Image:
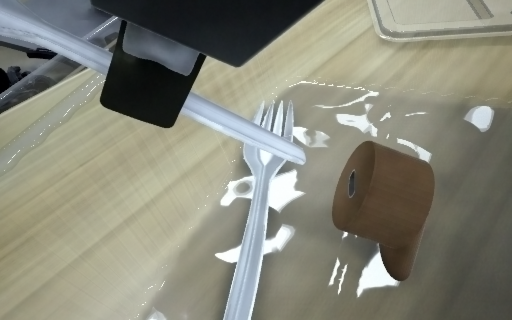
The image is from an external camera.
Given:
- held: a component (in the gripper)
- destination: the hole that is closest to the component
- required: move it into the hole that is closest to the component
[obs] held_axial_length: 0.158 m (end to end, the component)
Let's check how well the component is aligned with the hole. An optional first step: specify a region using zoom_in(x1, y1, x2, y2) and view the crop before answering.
zoom_in(190, 60, 390, 260)
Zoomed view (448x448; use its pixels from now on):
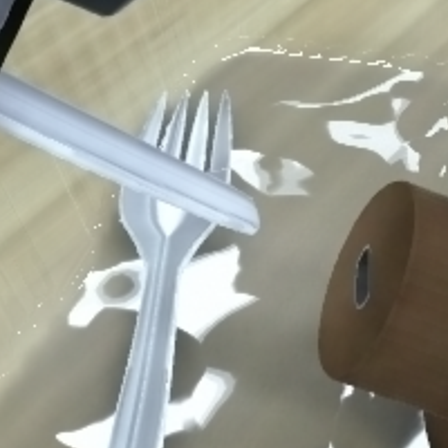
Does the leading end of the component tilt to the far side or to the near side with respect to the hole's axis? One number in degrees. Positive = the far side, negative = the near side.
21
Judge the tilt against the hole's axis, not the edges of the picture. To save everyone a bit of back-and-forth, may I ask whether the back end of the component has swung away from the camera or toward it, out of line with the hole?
Toward
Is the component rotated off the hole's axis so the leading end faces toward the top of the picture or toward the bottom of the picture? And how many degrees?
down, 3°
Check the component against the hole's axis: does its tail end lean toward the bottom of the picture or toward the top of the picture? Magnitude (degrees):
up, 3°
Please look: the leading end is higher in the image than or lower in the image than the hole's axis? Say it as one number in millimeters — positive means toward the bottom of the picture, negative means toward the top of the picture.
-3.2
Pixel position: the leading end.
(256, 219)
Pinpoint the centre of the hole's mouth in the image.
(362, 278)
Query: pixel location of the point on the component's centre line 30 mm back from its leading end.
(98, 150)
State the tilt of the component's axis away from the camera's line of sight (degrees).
58°
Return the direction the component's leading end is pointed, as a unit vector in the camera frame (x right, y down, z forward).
[0.84, 0.34, 0.43]
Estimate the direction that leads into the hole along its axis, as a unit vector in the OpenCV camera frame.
[0.94, 0.33, 0.08]
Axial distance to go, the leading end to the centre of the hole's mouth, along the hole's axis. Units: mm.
19.6 mm
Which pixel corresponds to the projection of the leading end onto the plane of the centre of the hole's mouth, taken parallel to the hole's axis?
(367, 259)
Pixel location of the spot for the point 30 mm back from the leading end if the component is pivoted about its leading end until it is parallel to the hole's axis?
(83, 156)
